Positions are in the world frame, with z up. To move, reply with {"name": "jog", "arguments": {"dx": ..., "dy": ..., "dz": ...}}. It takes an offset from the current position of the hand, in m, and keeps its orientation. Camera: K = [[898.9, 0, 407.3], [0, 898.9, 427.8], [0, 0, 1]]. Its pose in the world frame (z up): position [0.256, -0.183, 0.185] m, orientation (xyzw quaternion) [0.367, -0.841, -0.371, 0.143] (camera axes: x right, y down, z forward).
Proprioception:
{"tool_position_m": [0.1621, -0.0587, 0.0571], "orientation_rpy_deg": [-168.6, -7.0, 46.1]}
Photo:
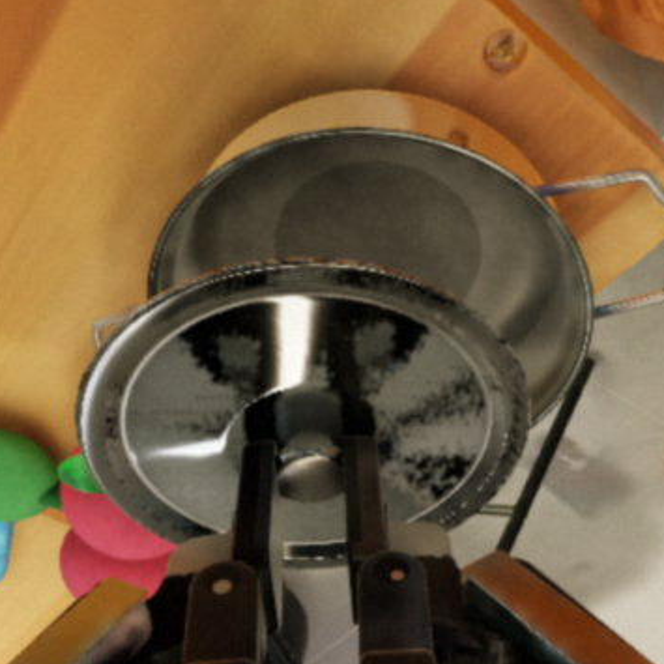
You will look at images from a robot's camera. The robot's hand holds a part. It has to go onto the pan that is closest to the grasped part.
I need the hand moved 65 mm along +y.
{"name": "jog", "arguments": {"dx": 0.0000, "dy": 0.0650, "dz": 0.0000}}
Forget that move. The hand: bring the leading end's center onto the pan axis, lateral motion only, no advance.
{"name": "jog", "arguments": {"dx": 0.0017, "dy": -0.0195, "dz": 0.0000}}
